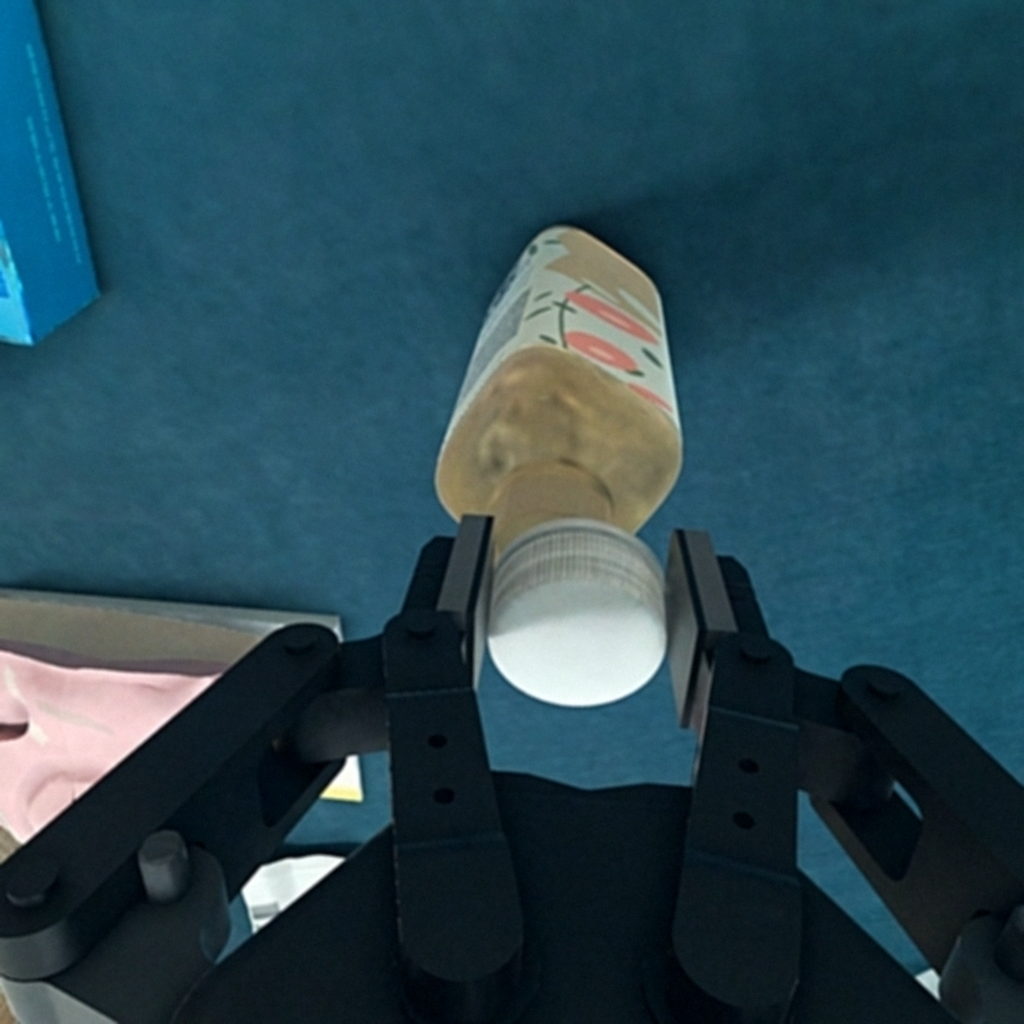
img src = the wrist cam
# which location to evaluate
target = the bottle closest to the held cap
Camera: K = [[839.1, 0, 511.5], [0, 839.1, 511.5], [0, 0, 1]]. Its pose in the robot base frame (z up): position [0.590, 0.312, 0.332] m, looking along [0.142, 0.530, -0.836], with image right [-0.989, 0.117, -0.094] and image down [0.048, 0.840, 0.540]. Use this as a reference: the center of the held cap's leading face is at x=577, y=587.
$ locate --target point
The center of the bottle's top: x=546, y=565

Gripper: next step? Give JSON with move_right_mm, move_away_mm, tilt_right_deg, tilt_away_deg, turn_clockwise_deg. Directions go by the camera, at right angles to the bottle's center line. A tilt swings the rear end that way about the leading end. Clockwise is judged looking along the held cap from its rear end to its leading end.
{"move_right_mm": -7.3, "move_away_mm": 4.0, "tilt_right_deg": -1, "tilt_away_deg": -2, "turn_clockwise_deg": 0}

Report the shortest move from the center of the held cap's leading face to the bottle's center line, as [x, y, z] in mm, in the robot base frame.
[7.8, 2.9, 0.0]

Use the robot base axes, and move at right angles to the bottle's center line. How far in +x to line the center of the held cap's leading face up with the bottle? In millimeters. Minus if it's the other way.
7.8

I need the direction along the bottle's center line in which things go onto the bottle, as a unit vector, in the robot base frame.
[0.00, 0.00, -1.00]

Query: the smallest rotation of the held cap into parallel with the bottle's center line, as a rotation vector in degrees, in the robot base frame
[2, 1, 0]

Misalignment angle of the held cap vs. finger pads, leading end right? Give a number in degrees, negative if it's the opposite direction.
-0.1
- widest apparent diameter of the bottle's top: 135 px
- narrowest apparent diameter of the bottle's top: 108 px
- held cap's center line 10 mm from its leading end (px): x=576, y=618
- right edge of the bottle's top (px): x=615, y=571
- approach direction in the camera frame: [0.09, -0.54, 0.84]
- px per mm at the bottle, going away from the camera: 3.4
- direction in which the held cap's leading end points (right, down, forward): [0.07, -0.57, 0.82]
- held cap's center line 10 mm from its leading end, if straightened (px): x=575, y=616
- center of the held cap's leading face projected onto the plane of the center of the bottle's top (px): x=578, y=554
